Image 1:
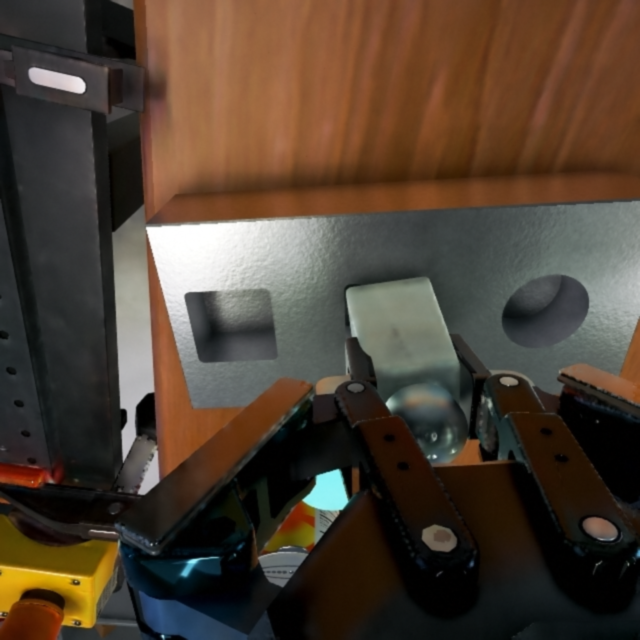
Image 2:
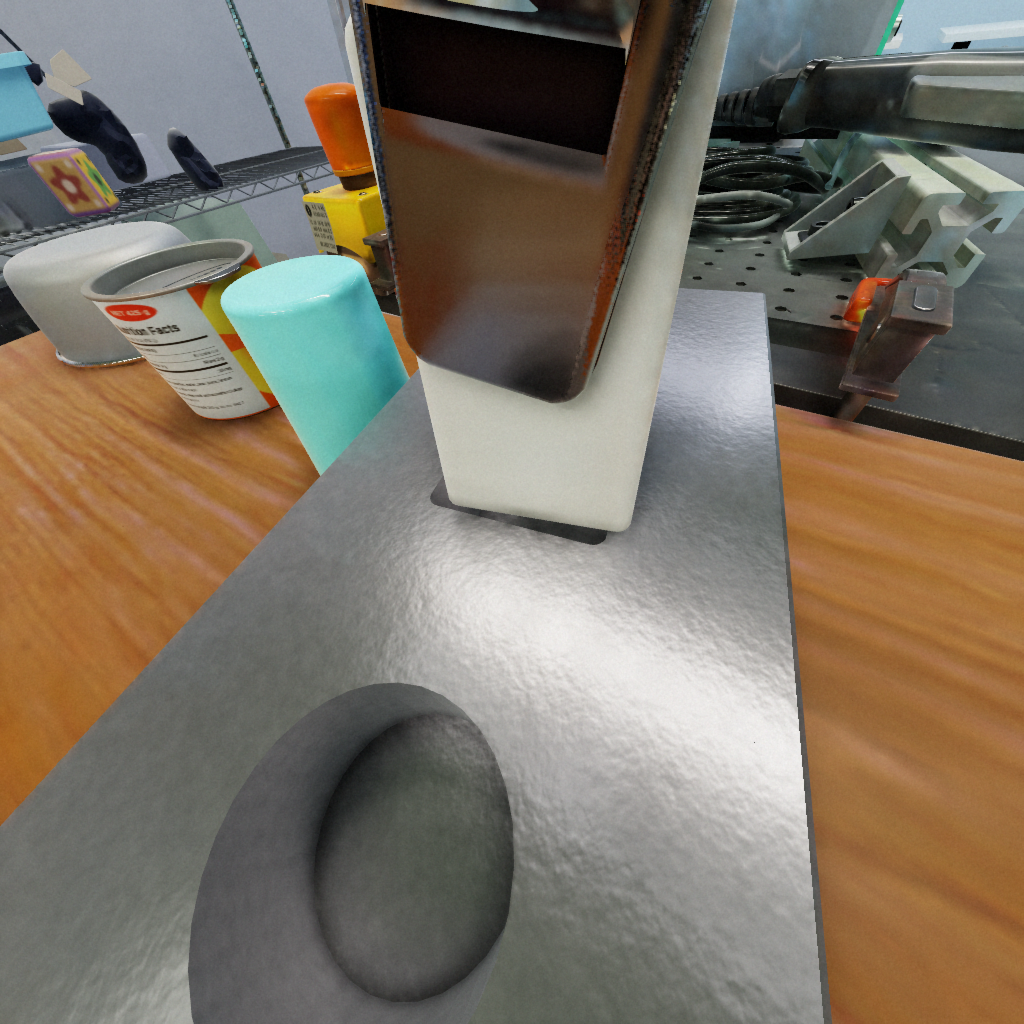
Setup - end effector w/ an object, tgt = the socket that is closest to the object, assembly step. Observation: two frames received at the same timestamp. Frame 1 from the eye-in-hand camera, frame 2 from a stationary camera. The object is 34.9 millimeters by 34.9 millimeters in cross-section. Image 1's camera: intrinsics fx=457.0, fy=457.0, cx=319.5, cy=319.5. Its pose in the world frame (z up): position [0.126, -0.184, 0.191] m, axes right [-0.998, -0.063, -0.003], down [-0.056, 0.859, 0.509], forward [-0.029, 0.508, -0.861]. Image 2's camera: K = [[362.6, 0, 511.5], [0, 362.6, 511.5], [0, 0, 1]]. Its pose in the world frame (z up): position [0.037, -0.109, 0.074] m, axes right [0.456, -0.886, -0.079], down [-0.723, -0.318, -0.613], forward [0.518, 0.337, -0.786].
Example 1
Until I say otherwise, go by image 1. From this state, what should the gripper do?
Turn the object 5.5° clockwise, as seen from its back end. Shift the object 0.0015 m left and 0.0030 m away from the camera. Then guide it straight in.
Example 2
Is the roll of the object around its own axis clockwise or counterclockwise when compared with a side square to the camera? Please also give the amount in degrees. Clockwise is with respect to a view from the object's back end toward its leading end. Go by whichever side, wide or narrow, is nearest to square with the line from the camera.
clockwise, 10.3°
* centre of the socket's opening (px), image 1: (387, 320)
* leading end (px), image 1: (389, 316)
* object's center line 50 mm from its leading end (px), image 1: (412, 390)
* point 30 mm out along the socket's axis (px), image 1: (396, 359)
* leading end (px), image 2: (550, 455)
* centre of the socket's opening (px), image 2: (537, 459)
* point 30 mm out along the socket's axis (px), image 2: (532, 322)
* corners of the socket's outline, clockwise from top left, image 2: (492, 399), (635, 421), (603, 548), (425, 502)
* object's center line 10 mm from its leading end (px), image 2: (550, 418)
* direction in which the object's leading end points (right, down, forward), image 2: [0.08, 0.59, 0.80]
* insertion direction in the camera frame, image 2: [0.08, 0.61, 0.79]
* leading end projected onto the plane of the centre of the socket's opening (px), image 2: (550, 464)
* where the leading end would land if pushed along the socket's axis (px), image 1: (389, 313)
